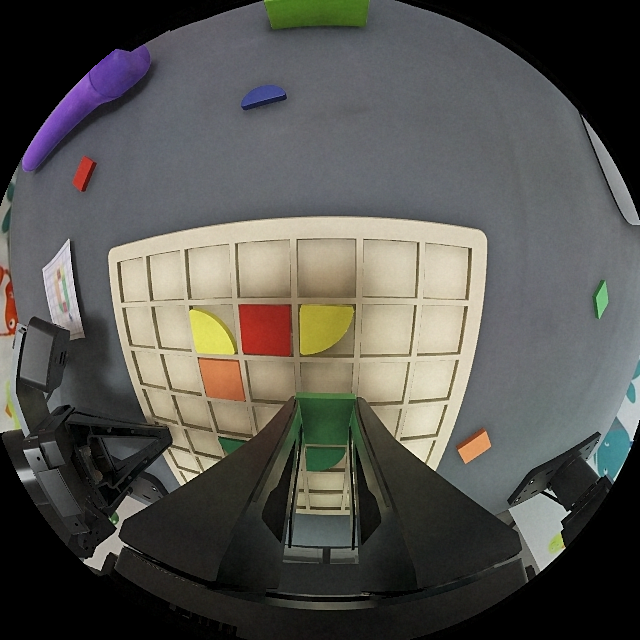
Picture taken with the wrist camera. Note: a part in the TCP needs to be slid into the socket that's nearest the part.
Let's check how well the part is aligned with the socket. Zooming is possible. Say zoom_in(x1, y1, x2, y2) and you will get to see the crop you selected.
zoom_in(260, 340, 390, 470)
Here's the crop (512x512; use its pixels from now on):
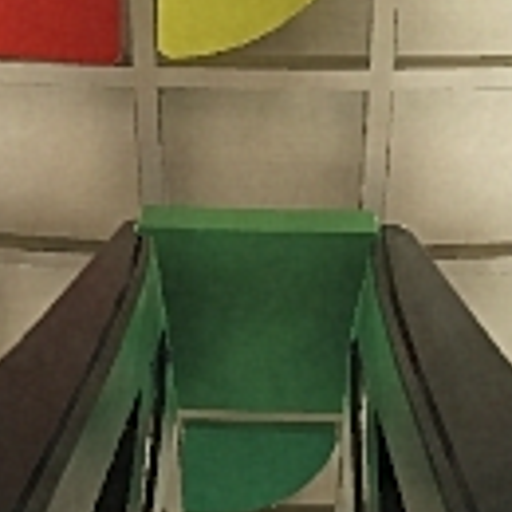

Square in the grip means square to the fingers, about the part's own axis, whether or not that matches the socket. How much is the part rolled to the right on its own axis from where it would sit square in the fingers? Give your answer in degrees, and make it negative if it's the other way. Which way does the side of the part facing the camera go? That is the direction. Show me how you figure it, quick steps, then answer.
Across its leading end, its midline runs from (143, 298) to (368, 304)
Square in the fingers, that would run from (143, 299) to (368, 303)
So it's rolled about 1° to the right
Final answer: +1

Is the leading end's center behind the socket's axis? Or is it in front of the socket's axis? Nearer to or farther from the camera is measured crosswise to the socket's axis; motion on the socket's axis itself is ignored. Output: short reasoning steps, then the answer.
Leading end at (255, 302), socket at (262, 180)
Gap along the axis ≈ 23.0 mm
Pushed straight in, it lands at (261, 195)
Its miss has a component of 15.2 px away from the viewer
Scale that way ≈ 6.33 px/mm
Offset = 15.2 / 6.33 = 2.4 mm
Final answer: behind

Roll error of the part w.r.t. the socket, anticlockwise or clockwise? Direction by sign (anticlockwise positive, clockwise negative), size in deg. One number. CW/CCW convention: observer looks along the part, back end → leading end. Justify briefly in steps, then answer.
Across its leading end, its midline runs from (143, 298) to (368, 304)
Matched to the socket, that would run from (143, 299) to (368, 302)
So it's rolled about 1° clockwise
Final answer: -1

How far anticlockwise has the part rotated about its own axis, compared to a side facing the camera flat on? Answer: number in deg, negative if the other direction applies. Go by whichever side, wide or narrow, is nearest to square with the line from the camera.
0

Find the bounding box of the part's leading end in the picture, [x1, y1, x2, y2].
[139, 202, 377, 387]

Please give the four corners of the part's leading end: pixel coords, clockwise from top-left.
(139, 202), (377, 208), (360, 387), (147, 381)

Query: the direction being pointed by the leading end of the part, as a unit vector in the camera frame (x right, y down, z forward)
[0.04, -0.20, 0.98]
